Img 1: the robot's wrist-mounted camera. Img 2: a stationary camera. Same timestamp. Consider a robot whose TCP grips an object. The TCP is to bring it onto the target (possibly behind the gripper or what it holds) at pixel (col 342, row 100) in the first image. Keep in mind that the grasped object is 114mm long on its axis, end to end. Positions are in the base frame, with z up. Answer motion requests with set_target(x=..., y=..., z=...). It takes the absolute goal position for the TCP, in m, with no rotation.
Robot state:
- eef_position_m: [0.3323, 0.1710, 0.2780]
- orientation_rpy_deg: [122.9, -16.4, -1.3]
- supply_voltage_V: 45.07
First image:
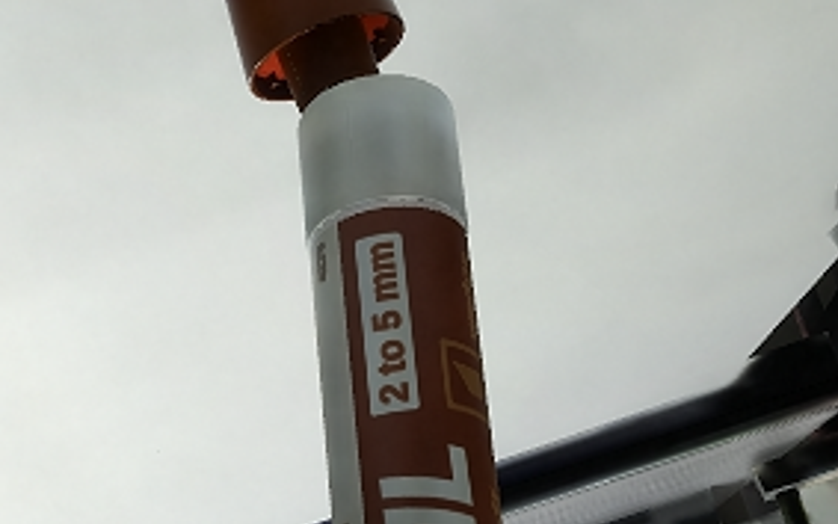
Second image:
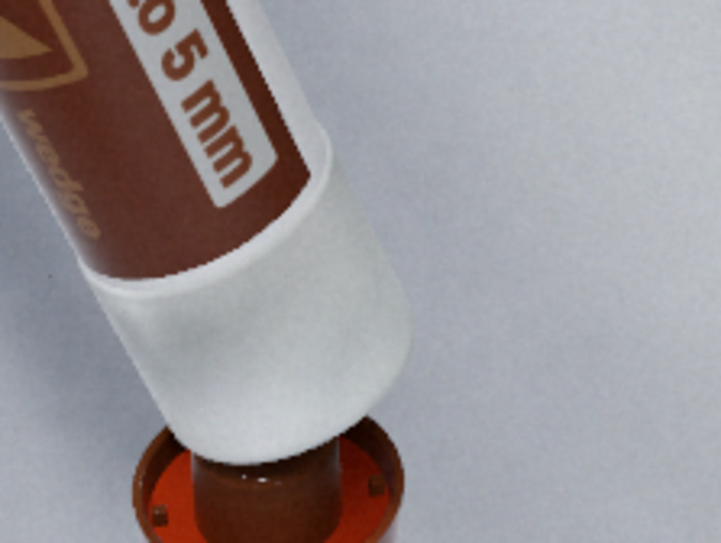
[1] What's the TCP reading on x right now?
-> 0.3323
